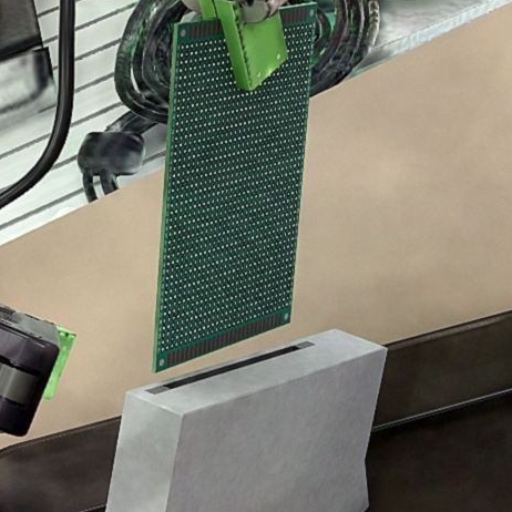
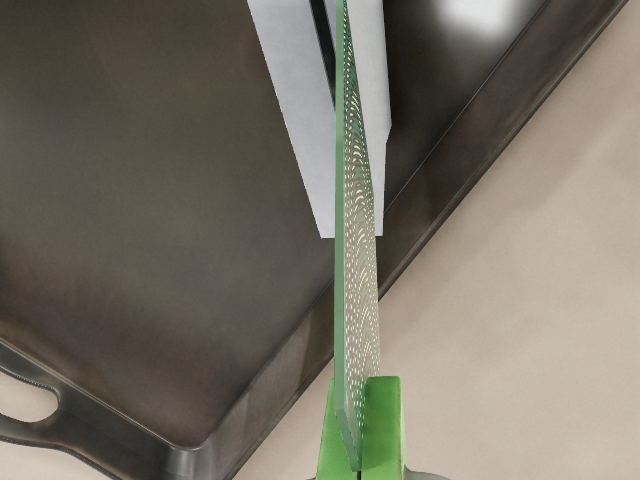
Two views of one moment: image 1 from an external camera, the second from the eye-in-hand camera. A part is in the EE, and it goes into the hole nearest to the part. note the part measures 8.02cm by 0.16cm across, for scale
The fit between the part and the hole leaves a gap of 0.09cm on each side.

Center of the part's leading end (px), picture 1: (224, 346)
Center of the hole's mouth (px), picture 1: (235, 366)
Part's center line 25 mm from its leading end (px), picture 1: (229, 279)
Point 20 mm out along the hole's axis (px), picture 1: (245, 313)
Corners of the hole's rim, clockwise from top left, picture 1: (162, 385), (293, 345), (301, 348), (170, 388)
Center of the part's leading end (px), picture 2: (357, 97)
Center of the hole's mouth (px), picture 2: (335, 85)
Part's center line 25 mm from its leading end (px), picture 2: (358, 156)
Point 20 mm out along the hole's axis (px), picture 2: (330, 134)
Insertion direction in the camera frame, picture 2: [0.08, -0.81, 0.58]
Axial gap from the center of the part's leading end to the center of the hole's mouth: 5 mm
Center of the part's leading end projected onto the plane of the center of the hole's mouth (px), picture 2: (358, 85)
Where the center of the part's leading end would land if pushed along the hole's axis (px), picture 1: (221, 359)
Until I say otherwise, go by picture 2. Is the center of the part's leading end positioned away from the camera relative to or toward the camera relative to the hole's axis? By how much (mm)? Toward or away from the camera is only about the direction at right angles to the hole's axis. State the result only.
1 mm toward
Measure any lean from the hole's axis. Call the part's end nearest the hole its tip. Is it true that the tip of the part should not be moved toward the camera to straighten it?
No
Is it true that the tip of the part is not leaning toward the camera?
Yes
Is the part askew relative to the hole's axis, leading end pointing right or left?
Left
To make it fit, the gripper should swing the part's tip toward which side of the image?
Right
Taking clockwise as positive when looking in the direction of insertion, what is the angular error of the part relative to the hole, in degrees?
2°
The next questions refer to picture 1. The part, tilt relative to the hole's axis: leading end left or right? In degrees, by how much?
6° right
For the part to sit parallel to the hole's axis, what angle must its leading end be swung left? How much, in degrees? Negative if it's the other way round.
6
